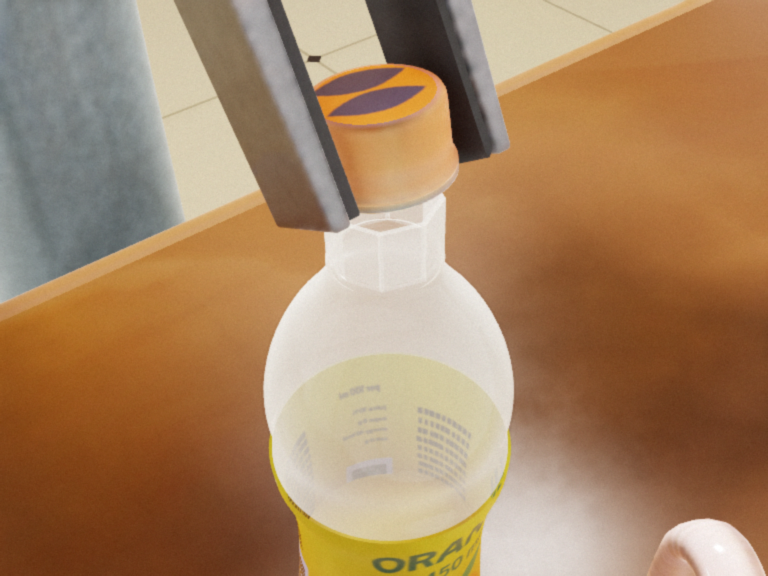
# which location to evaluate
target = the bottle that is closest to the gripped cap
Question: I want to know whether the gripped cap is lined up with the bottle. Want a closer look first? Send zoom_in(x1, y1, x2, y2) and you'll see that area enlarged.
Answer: zoom_in(250, 60, 460, 270)
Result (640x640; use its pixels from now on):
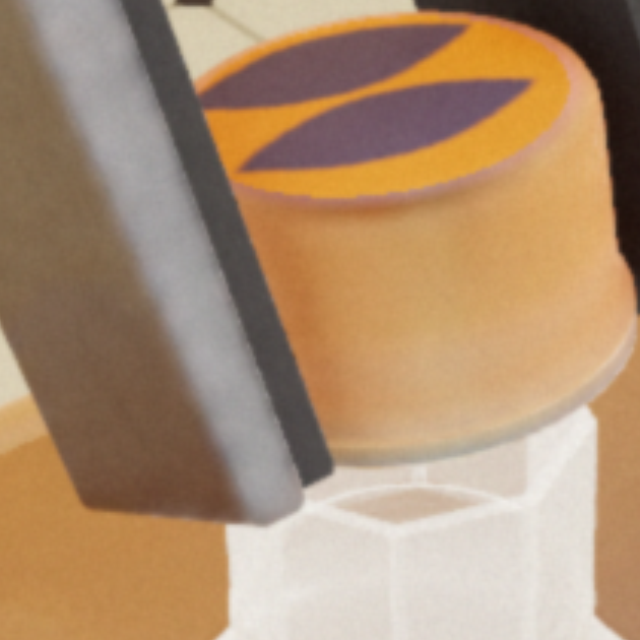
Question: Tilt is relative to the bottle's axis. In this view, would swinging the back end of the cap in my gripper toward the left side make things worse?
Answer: Yes
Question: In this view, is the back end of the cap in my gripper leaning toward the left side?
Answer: Yes
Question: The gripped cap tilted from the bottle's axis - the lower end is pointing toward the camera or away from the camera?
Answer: toward
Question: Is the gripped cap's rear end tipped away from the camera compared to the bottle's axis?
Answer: yes
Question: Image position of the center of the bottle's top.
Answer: [405, 417]
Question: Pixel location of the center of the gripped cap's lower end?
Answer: [407, 346]
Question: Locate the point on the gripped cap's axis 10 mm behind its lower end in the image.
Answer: [392, 227]
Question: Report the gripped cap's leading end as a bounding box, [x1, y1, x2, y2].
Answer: [179, 231, 636, 475]
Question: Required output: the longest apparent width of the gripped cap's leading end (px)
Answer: 460
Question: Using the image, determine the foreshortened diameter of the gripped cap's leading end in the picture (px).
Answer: 238
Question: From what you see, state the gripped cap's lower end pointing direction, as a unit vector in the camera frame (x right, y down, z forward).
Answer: [0.11, 0.79, 0.61]
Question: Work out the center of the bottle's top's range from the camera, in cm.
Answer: 22.9 cm
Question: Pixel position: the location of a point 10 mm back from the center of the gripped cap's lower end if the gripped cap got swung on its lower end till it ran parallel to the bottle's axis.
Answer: [403, 231]
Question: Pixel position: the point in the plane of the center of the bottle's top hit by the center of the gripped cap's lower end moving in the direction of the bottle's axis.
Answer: [410, 420]
